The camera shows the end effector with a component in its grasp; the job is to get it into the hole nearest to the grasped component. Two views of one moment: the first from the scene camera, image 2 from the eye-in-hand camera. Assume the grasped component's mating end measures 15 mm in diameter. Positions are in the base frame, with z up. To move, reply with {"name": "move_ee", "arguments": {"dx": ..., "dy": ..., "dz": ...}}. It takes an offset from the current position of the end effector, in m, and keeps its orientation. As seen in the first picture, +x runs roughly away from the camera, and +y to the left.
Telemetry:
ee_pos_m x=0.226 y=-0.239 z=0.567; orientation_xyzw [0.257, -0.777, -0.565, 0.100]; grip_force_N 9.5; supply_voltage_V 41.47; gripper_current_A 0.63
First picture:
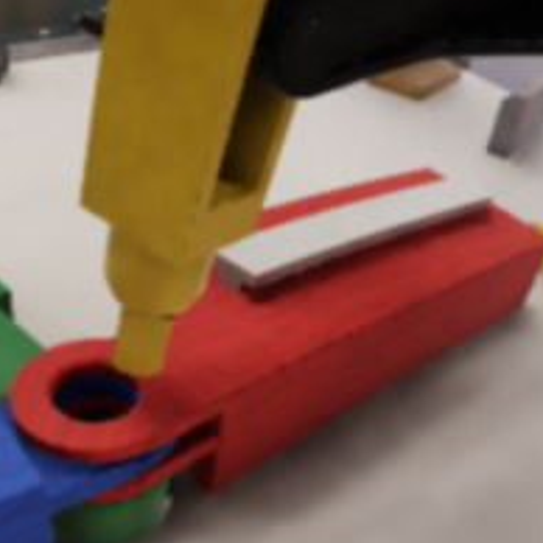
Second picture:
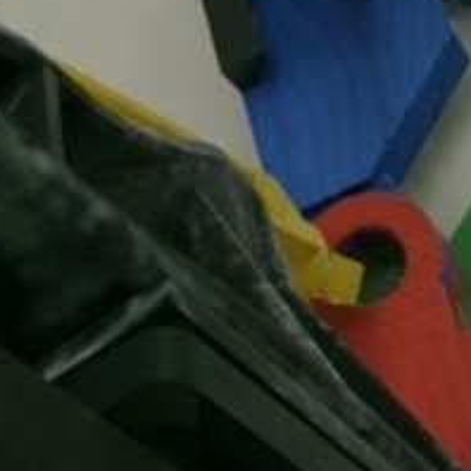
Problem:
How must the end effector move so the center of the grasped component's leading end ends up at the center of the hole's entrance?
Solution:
{"name": "move_ee", "arguments": {"dx": 0.002, "dy": 0.008, "dz": -0.010}}

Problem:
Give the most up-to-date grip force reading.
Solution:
9.5 N
